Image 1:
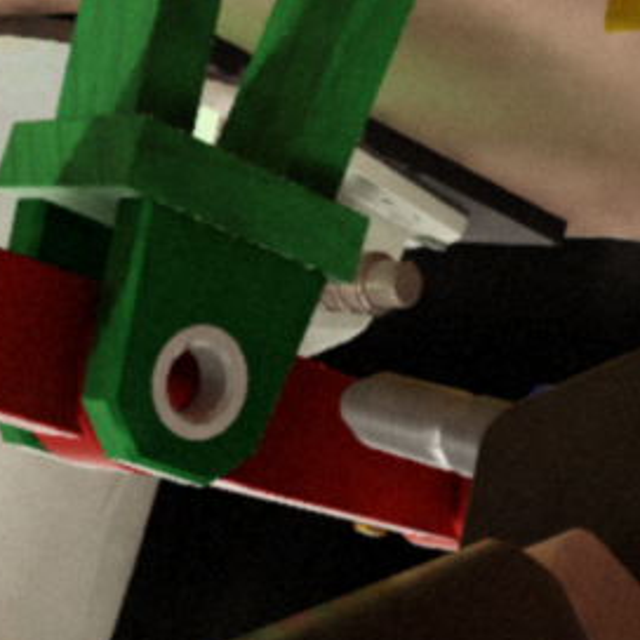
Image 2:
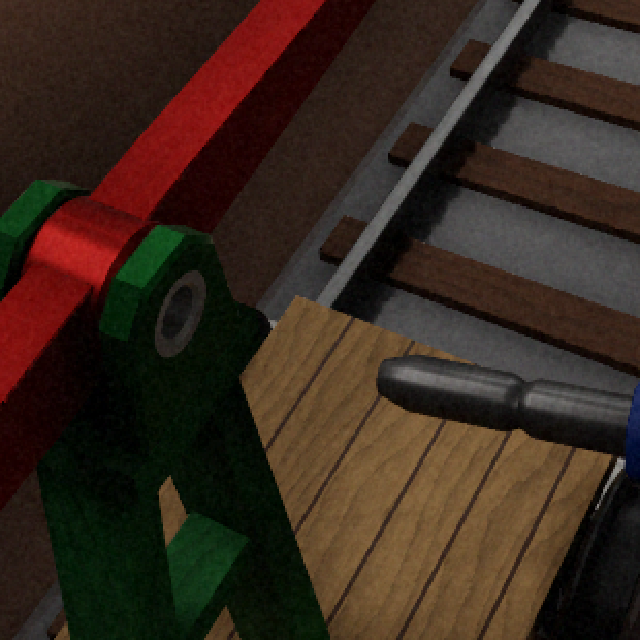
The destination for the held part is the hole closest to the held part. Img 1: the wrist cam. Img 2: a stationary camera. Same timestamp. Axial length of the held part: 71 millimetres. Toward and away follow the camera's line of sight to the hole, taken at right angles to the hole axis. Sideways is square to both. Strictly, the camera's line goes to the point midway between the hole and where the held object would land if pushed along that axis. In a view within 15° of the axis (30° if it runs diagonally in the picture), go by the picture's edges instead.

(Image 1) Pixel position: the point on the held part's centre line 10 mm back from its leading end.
(416, 419)

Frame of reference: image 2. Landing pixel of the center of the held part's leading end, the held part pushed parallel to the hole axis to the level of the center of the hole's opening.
(187, 297)

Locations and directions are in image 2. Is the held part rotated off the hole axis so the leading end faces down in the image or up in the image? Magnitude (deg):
10 degrees down

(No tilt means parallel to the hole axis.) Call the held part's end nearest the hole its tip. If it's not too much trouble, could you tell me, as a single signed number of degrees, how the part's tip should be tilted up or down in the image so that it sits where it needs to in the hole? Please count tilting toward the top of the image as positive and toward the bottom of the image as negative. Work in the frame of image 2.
+10°

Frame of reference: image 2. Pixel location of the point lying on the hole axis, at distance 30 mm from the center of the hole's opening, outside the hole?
(381, 396)

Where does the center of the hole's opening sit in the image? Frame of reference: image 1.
(199, 382)

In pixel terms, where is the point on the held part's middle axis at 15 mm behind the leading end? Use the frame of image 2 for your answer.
(499, 400)

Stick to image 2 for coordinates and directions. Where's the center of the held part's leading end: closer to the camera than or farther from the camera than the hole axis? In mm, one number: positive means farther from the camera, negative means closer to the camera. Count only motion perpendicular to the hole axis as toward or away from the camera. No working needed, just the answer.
0

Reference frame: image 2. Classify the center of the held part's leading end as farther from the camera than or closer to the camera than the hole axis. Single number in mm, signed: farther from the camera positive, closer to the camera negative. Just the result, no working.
0

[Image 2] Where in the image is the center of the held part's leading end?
(383, 376)

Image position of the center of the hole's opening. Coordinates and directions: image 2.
(180, 313)

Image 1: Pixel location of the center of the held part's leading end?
(360, 404)

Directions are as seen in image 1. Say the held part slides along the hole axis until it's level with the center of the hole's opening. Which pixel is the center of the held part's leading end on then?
(181, 387)

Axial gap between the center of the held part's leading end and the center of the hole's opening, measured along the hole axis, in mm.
29 mm

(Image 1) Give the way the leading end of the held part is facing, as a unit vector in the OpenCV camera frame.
[-0.59, -0.04, 0.81]

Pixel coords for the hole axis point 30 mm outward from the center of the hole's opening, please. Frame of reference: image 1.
(384, 399)

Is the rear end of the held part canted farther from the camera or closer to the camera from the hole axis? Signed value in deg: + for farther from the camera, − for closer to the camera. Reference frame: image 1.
-8

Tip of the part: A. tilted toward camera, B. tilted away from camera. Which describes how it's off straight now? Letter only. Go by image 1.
B
